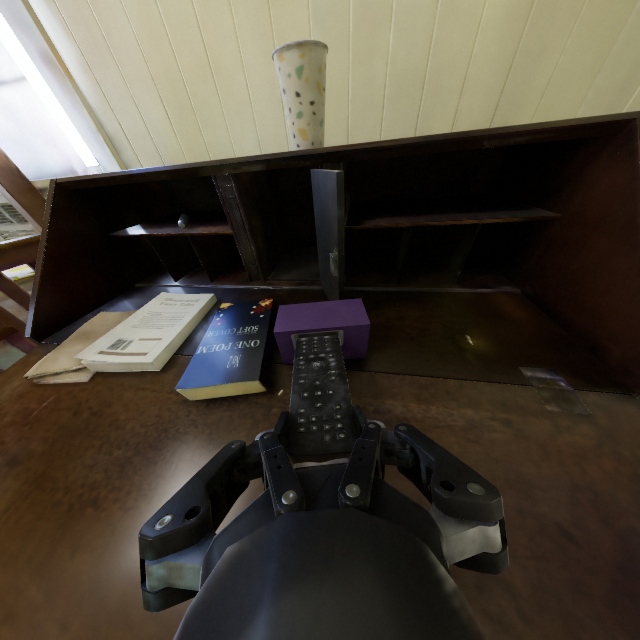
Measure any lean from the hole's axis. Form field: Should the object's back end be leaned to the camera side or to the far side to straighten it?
The back end should be leaned 4° to the far side.

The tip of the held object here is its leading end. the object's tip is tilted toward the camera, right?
no

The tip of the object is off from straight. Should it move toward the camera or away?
toward
